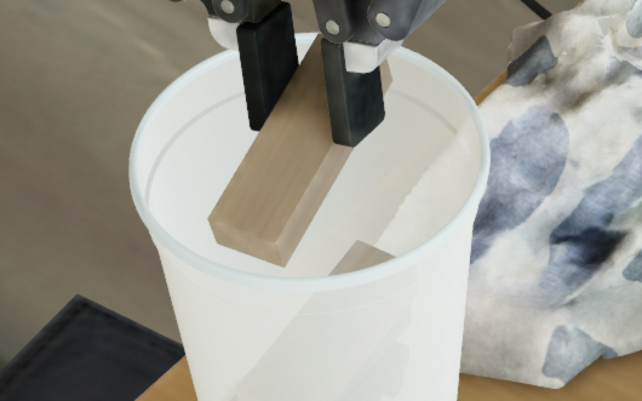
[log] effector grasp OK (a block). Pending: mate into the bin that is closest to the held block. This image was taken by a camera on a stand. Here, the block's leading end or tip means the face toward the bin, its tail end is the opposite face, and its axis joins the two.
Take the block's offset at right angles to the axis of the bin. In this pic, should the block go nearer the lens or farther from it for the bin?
Farther

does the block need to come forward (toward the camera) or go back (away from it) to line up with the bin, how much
back, 17 mm

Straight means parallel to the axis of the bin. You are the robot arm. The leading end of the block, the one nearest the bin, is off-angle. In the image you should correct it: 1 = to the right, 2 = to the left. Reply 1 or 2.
2

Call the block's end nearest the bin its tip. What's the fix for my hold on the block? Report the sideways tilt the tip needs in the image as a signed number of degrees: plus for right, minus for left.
-7°

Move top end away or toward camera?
away

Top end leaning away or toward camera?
toward

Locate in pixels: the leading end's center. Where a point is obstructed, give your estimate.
(306, 161)

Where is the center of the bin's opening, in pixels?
(309, 152)

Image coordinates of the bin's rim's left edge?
(135, 167)

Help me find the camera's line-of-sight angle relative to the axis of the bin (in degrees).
46 degrees

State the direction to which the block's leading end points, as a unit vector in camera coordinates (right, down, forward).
[0.15, 0.56, 0.82]

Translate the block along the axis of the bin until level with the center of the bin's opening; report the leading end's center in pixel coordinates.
(308, 189)

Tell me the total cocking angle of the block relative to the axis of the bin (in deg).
14 degrees

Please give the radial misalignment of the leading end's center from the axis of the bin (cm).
1.7 cm
